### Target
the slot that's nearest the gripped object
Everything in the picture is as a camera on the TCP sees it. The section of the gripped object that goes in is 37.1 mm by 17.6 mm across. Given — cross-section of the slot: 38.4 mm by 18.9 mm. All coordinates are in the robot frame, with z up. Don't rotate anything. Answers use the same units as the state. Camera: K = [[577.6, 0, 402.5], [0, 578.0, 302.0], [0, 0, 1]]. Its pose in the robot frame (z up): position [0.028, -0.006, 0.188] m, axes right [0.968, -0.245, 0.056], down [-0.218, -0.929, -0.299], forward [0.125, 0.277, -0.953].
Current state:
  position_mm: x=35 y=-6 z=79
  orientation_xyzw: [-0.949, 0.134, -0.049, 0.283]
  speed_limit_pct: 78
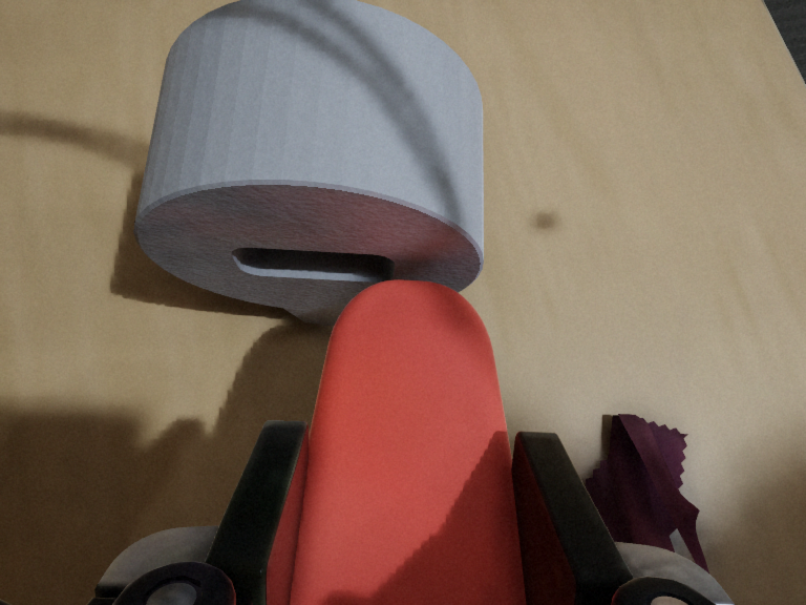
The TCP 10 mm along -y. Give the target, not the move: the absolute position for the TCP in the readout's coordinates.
x=35 y=-16 z=79
